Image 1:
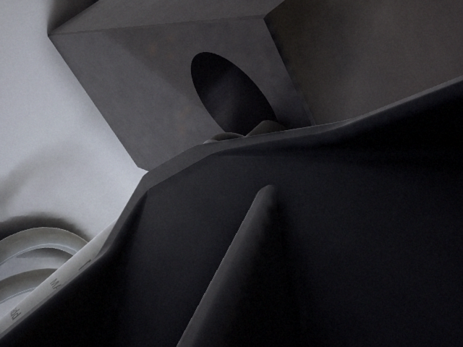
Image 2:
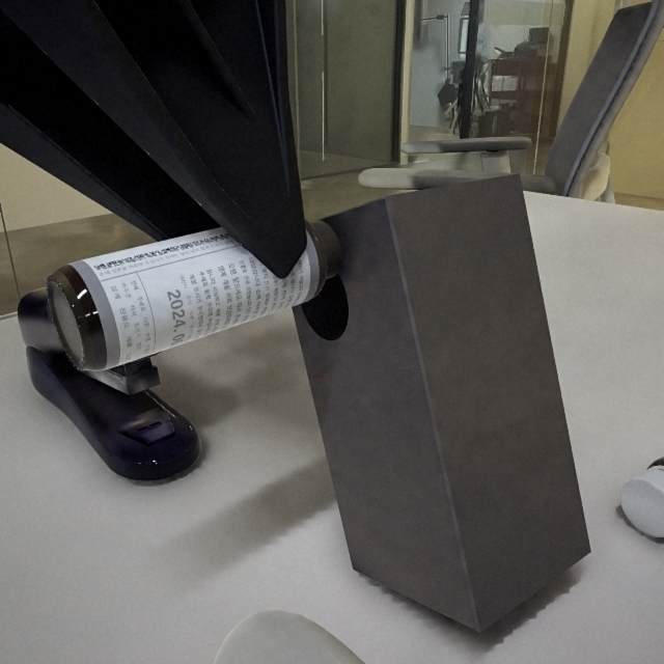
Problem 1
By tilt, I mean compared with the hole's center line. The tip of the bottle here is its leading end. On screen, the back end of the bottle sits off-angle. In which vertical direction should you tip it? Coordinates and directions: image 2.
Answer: Up

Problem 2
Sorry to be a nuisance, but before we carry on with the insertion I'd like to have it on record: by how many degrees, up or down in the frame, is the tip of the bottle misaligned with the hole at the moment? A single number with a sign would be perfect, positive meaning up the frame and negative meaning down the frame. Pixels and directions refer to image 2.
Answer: +3°

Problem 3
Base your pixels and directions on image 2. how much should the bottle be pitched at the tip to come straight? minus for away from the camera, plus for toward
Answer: +2°

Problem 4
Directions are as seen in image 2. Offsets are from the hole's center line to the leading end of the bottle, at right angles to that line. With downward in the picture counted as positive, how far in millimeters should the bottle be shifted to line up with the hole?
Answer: +13.4 mm

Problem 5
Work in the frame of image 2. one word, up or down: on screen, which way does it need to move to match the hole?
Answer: down

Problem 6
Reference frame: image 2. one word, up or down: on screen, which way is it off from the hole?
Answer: up

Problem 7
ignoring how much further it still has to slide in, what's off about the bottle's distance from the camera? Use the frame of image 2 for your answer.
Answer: it's too close

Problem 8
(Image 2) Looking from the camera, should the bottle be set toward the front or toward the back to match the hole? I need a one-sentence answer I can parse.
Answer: It should be set toward the back.

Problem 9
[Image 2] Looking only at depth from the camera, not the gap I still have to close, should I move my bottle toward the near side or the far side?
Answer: Toward the far side.
